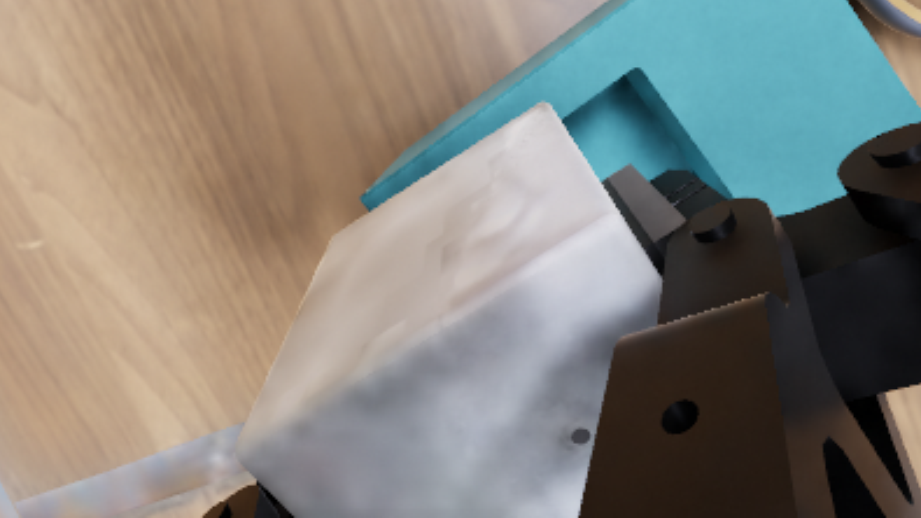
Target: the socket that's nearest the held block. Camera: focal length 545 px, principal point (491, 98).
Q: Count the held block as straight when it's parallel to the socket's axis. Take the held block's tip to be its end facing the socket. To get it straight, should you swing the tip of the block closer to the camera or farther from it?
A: farther

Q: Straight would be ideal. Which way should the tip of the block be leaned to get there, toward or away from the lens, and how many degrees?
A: Away from the lens, 8°

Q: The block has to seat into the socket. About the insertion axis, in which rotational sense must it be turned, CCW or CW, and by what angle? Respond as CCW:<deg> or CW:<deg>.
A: CCW:4

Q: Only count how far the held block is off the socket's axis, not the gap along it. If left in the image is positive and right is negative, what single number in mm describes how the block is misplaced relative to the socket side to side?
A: +23.1 mm

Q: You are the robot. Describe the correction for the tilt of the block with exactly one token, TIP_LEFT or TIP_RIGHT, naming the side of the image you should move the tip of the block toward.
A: TIP_RIGHT
